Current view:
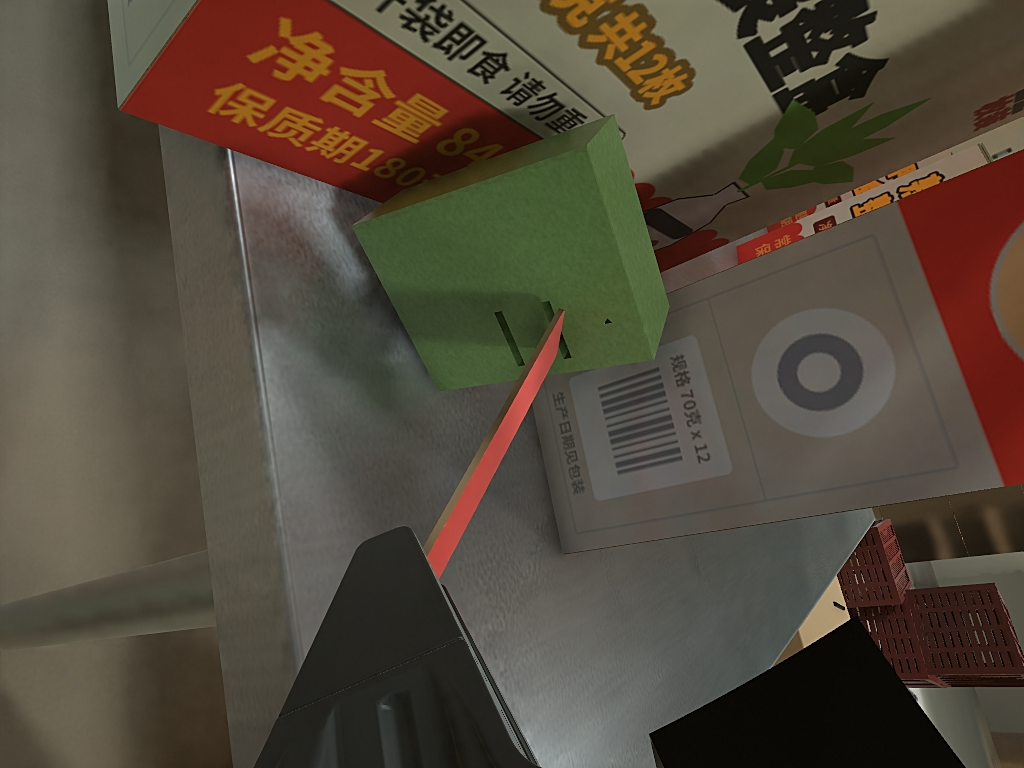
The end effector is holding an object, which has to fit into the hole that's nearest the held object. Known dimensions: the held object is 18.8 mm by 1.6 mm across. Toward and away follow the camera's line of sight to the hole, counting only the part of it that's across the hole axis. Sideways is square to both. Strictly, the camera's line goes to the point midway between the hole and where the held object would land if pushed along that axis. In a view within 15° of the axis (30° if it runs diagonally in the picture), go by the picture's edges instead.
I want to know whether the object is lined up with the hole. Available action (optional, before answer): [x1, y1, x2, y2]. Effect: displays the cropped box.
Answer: [410, 270, 680, 540]
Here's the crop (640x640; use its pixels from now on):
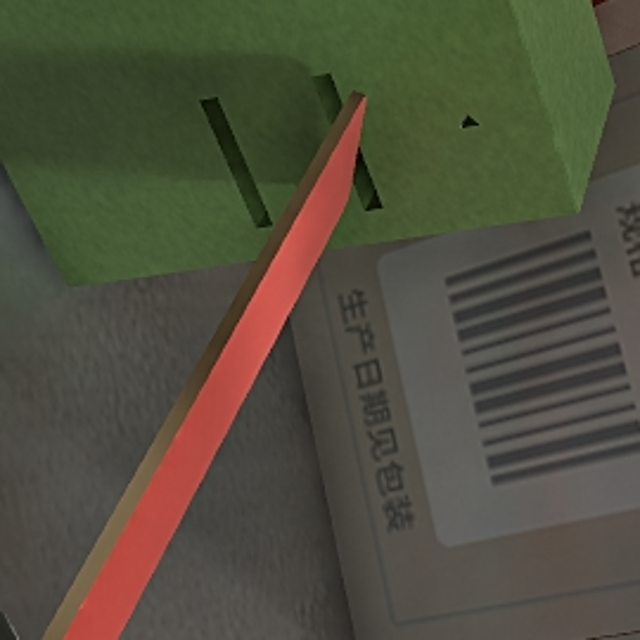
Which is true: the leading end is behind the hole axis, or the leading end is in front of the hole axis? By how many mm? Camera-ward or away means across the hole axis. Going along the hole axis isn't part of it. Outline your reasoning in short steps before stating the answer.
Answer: Leading end at [351, 145], hole at [348, 144]
Gap along the axis ≈ 4.1 mm
Pushed straight in, it lands at [360, 128]
Its miss has a component of 19.8 px toward the viewer
Scale that way ≈ 6.64 px/mm
Offset = 19.8 / 6.64 = 3.0 mm
=> 3.0 mm in front
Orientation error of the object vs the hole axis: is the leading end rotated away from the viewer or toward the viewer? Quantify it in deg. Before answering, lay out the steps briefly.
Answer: If it were straight, the object would be seen about 35° from end-on
It's seen about 45° from end-on
Its back end leans 45 - 35 = 10° away from the viewer, so its leading end points toward the viewer
=> 10° toward
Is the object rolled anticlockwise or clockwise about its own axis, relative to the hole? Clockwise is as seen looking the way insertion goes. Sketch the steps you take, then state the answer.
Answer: Across its leading end, its midline runs from [345, 143] to [357, 147]
Matched to the hole, that would run from [346, 146] to [357, 144]
So it's rolled about 31° clockwise
=> clockwise
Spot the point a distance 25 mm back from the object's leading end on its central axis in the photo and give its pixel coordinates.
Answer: [275, 285]
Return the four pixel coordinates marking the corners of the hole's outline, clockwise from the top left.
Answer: [311, 77], [330, 72], [383, 208], [364, 211]
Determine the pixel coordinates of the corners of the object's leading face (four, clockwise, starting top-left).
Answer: [355, 86], [368, 90], [348, 200], [336, 196]
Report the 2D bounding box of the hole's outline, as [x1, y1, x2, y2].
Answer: [311, 72, 383, 211]
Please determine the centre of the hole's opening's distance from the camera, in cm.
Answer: 17.9 cm
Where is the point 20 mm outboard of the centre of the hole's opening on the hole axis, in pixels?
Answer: [299, 232]
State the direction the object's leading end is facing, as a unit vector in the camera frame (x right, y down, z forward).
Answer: [0.39, -0.68, 0.63]
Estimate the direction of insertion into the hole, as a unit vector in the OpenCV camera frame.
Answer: [0.33, -0.57, 0.75]
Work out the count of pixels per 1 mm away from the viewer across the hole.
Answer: 6.6
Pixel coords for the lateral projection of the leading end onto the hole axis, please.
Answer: [338, 161]
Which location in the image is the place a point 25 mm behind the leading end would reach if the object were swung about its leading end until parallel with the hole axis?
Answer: [288, 262]
